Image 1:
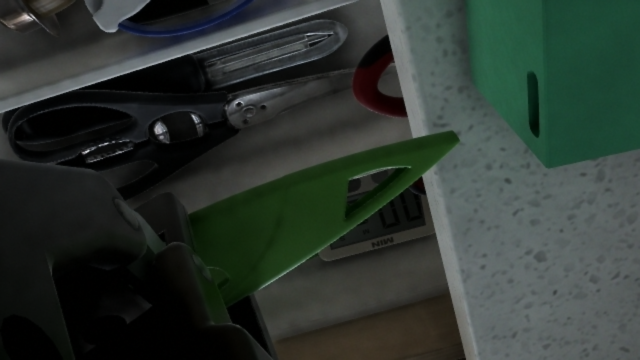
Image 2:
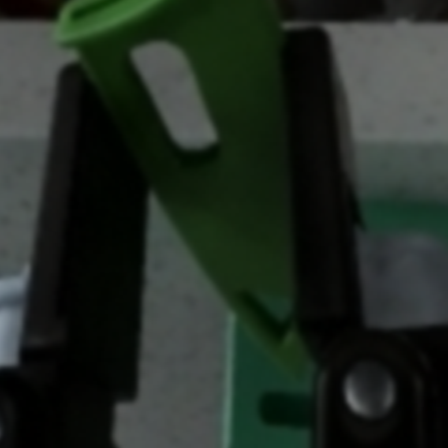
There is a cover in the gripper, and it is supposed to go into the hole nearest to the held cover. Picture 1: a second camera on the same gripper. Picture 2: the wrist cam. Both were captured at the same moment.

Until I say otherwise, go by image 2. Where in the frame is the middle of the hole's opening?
(299, 410)
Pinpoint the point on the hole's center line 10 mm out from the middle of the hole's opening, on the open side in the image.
(304, 380)
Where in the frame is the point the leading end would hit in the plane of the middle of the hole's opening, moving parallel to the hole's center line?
(290, 428)
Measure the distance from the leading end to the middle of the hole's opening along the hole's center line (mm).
18.3
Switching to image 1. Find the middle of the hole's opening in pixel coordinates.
(533, 104)
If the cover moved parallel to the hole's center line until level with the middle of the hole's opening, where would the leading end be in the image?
(539, 117)
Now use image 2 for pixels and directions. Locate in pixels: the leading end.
(298, 371)
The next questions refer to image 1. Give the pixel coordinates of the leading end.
(456, 135)
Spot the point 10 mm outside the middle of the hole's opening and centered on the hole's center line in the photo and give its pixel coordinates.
(488, 114)
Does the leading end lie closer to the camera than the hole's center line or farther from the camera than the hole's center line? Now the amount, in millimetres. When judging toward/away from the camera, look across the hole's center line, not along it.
2.1 mm closer
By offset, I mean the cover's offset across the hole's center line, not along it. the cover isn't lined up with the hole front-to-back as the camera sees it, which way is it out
forward, toward the camera
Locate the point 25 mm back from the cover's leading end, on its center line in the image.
(353, 186)
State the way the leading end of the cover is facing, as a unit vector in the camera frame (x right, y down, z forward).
[0.89, -0.44, -0.09]
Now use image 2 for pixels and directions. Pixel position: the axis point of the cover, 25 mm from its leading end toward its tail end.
(274, 292)
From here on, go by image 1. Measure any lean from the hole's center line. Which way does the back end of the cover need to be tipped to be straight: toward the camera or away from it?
The back end needs to be tipped toward the camera.
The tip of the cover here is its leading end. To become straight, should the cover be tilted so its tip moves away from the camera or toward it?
It should be tilted so its tip moves away from the camera.
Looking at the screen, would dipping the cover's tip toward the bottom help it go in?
Yes
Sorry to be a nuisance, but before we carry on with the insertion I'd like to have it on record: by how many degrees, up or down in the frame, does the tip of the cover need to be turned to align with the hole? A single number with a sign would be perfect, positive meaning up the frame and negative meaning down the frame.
-14°
